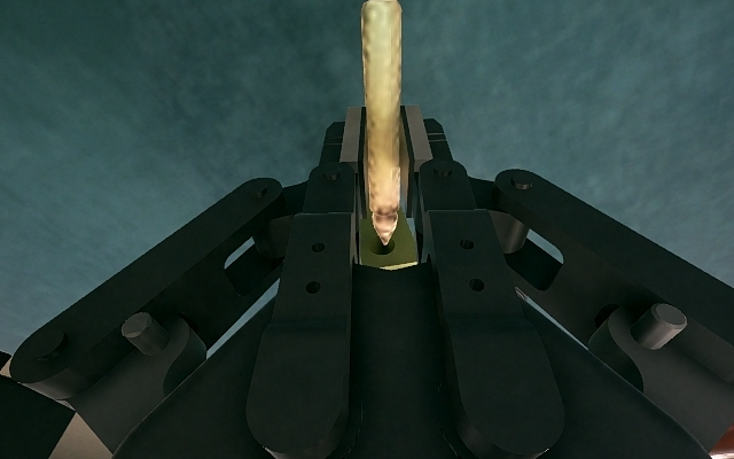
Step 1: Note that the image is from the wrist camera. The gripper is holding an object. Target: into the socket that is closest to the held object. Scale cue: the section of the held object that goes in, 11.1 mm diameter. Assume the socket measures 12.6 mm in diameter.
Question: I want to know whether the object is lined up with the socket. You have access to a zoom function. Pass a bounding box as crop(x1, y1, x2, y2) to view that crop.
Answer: crop(330, 120, 480, 270)
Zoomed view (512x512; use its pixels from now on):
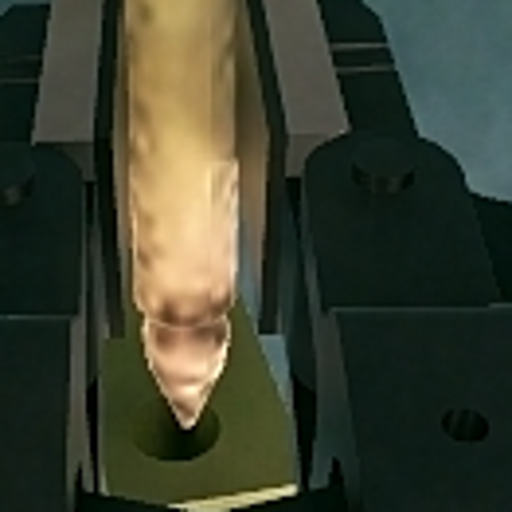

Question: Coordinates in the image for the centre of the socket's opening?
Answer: [174, 427]

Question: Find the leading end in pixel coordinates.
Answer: [187, 424]

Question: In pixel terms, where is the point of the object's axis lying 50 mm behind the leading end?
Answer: [180, 51]

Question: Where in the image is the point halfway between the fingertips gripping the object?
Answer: [181, 67]

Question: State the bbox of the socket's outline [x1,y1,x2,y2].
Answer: [128, 395, 220, 461]

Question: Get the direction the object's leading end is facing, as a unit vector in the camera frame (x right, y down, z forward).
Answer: [0.04, 0.83, 0.55]

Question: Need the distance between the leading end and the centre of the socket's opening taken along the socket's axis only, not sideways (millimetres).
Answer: 3.0 mm

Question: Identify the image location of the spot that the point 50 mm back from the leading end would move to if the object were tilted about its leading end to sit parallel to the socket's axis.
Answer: [185, 83]

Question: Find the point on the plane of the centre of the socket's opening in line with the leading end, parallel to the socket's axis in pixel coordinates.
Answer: [187, 439]

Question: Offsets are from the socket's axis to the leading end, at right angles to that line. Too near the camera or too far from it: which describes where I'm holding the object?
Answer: Too near the camera.

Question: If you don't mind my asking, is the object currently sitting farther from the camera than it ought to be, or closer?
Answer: closer

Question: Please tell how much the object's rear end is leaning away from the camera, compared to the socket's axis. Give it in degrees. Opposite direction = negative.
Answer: 10

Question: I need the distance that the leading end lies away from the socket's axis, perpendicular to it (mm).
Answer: 2.8 mm

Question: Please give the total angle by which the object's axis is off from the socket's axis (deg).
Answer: 10°
